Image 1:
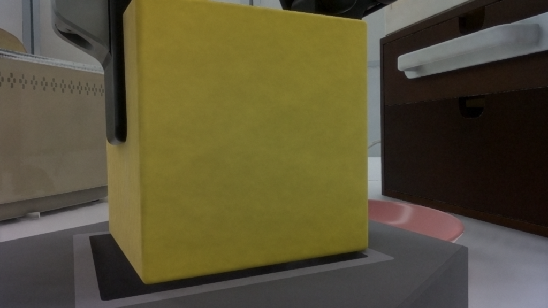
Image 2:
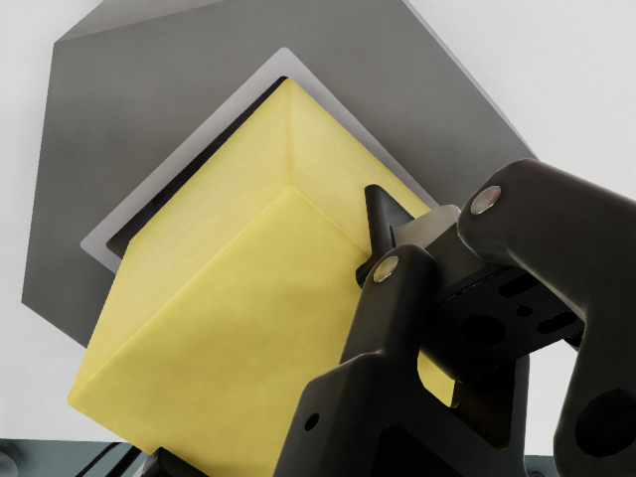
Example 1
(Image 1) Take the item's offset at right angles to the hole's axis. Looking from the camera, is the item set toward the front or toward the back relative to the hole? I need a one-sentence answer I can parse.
It is set toward the back.
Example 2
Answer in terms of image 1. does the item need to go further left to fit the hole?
yes
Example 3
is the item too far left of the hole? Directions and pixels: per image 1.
no
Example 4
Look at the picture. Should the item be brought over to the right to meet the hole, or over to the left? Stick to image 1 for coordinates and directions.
left
